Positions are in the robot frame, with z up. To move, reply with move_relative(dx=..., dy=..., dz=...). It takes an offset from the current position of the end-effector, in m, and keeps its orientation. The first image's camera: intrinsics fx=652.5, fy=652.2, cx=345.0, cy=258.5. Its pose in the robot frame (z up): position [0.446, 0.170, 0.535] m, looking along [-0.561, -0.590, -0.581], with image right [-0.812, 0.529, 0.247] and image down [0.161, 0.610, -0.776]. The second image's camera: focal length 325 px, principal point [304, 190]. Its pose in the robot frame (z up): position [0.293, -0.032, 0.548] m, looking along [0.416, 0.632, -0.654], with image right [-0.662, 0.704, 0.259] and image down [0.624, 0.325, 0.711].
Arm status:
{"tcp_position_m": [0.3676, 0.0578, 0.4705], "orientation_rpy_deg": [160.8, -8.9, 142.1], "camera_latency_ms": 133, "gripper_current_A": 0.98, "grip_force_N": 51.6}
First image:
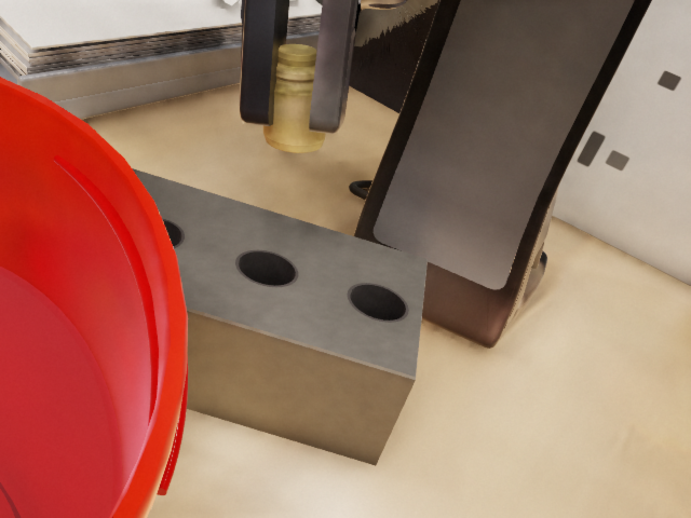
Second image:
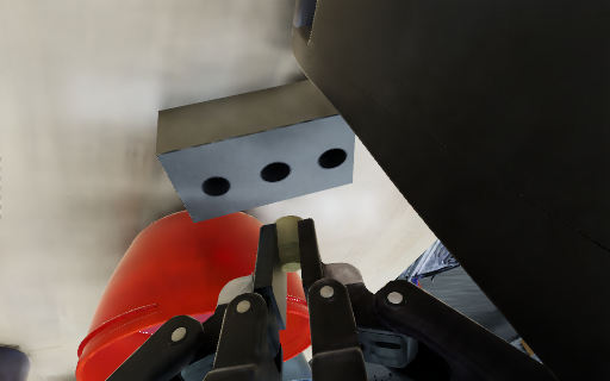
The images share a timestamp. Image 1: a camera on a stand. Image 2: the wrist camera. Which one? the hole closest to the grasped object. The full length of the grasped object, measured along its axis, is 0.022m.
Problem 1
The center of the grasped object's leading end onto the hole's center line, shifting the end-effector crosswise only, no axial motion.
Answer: move_relative(dx=0.0016, dy=0.0029, dz=0.0000)
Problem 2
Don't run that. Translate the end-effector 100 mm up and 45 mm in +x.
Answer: move_relative(dx=0.0450, dy=0.0000, dz=0.1000)
